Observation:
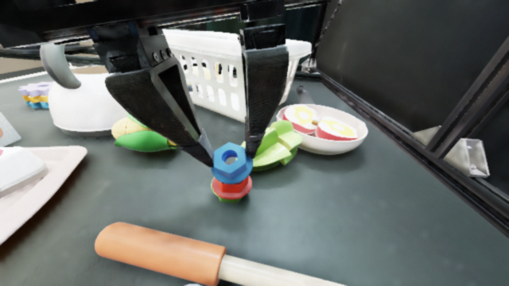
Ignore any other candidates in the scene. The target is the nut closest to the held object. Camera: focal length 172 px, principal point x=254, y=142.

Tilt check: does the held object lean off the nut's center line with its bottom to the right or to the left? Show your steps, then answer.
Bottom at x=232, y=164
10 mm back along its center line: x=230, y=158
If it were straight, that would be at x=232, y=154
The difference has a component of 2.2 px to the left
At about 1.28 px/mm, that's 2.2 / 1.28 = 1.7 mm
Its back end leans asin(1.7 / 10) = 10° that way, so its bottom points to the right
So: right
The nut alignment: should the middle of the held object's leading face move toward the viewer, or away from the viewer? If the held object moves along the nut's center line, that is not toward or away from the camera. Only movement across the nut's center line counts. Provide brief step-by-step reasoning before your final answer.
Bottom at x=232, y=164, nut at x=232, y=172
Gap along the axis ≈ 7.0 mm
Pushed straight on, it lands at x=232, y=170
Its miss has a component of 2.2 px away from the viewer
Scale that way ≈ 0.82 px/mm
Offset = 2.2 / 0.82 = 2.7 mm
So: toward
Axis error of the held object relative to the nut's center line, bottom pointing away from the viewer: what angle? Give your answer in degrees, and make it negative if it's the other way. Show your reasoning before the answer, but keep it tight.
Bottom at x=232, y=164
10 mm back along its center line: x=230, y=158
If it were straight, that would be at x=232, y=154
The difference has a component of 3.0 px toward the viewer
At about 0.79 px/mm, that's 3.0 / 0.79 = 3.8 mm
Its back end leans asin(3.8 / 10) = 22° that way, so its bottom points away from the viewer
So: 22
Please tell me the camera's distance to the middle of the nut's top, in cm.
14.7 cm
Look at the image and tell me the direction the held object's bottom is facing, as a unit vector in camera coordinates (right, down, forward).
[0.07, 0.54, 0.84]
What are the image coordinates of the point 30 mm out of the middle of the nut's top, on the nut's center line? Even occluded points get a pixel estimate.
x=232, y=143
